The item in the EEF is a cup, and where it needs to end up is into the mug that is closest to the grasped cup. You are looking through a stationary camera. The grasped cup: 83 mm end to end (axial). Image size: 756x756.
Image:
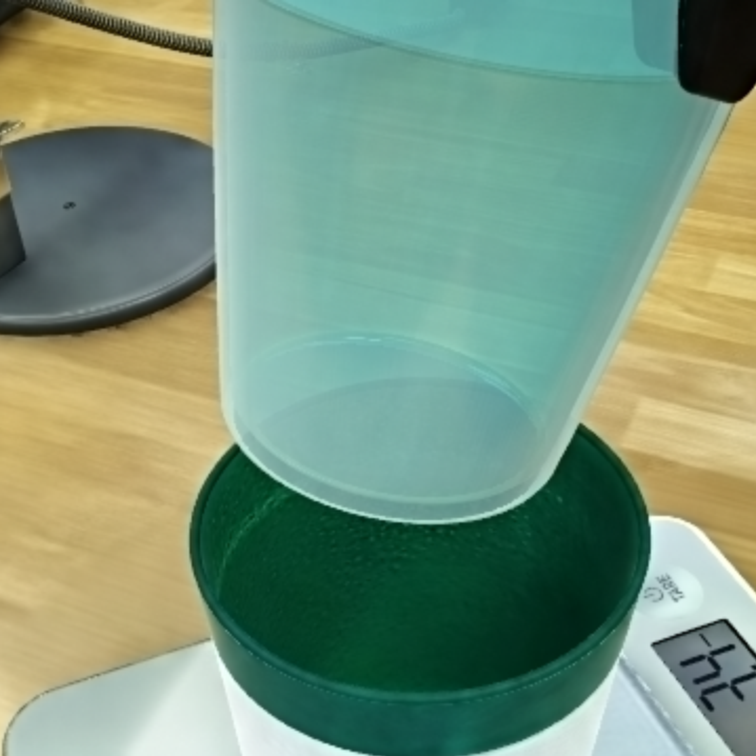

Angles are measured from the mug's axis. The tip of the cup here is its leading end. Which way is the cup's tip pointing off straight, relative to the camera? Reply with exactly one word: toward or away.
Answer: toward
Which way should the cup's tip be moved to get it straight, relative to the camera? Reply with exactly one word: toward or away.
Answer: away
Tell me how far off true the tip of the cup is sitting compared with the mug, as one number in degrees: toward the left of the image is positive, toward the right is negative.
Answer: 11°
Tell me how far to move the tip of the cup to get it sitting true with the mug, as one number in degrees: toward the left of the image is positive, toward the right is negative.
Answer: -11°
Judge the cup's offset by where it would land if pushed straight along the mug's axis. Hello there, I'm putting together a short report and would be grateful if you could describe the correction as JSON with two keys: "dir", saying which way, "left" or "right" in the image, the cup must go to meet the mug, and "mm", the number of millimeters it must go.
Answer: {"dir": "right", "mm": 4.3}
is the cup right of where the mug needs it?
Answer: no
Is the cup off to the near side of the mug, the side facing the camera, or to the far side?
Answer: far
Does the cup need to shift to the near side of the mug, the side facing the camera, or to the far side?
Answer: near
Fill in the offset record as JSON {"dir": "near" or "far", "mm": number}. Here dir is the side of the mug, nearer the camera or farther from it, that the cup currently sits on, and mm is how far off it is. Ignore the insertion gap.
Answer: {"dir": "far", "mm": 11.2}
